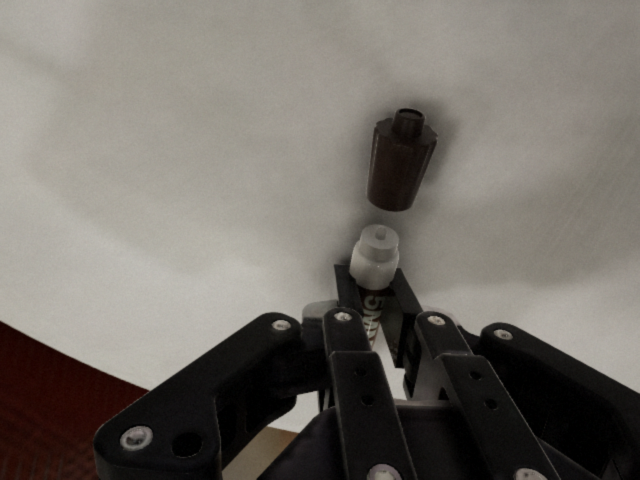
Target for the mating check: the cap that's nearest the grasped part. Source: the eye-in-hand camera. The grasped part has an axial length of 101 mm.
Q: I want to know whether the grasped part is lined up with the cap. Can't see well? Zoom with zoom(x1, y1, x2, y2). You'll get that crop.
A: zoom(310, 140, 480, 310)
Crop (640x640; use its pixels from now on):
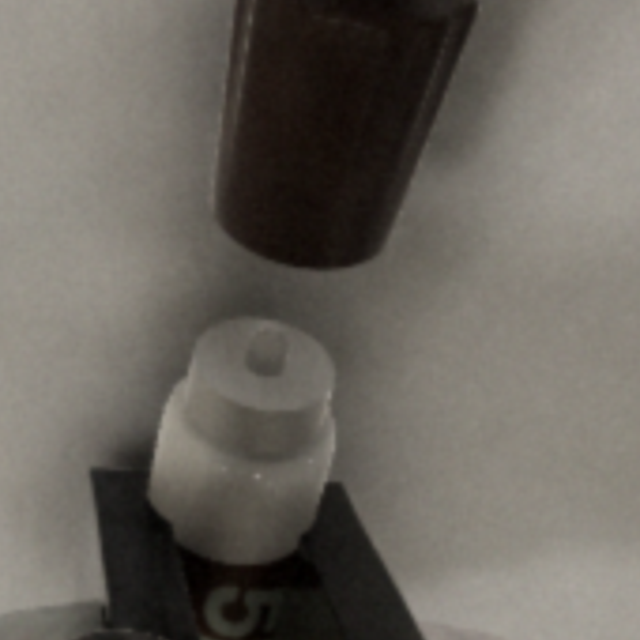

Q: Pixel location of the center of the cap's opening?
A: (300, 216)

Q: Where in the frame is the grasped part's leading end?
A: (272, 331)

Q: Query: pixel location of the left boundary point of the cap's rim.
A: (218, 198)

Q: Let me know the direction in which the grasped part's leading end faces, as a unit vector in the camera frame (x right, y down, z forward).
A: [0.09, -0.75, -0.65]

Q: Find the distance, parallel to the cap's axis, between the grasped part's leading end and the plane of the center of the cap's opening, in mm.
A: 12.7 mm

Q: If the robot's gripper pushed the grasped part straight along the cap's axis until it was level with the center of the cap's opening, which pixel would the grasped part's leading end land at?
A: (300, 216)

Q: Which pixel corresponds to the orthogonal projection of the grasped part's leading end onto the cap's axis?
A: (271, 331)

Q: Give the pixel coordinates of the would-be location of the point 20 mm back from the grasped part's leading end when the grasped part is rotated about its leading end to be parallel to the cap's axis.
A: (233, 486)

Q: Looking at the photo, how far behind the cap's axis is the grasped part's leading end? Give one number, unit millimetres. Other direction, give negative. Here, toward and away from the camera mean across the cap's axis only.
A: 0.0

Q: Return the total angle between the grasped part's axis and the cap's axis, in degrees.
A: 1°
